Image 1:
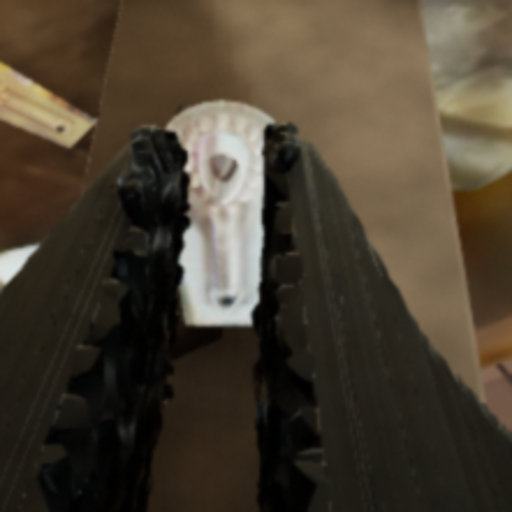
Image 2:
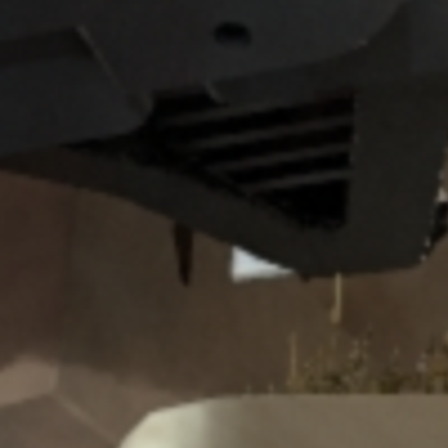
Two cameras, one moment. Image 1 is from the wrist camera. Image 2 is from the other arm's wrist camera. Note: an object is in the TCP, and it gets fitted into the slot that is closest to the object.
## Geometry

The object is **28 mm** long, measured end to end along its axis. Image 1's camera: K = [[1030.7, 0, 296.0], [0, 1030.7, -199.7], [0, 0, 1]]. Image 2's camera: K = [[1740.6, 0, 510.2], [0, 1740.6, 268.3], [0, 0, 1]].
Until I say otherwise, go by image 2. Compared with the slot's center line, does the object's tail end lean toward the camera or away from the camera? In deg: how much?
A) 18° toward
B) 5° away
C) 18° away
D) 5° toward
B

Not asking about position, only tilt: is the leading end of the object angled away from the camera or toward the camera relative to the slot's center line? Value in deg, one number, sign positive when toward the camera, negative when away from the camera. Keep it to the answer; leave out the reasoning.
5

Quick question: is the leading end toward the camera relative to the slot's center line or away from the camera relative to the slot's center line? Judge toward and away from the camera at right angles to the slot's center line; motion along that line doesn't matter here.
toward

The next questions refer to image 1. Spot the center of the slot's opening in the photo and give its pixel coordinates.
(156, 342)

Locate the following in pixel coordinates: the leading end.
(227, 322)

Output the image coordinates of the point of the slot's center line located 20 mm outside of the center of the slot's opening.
(147, 224)

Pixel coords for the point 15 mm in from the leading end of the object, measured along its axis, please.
(224, 212)

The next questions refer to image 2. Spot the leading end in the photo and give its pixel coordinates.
(234, 250)

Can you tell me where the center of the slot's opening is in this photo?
(182, 233)

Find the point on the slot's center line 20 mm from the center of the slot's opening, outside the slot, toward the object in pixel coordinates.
(320, 196)

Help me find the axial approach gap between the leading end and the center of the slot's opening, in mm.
10

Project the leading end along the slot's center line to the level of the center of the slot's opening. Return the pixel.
(161, 269)

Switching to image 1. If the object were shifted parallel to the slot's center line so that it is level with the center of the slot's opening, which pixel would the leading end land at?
(228, 380)
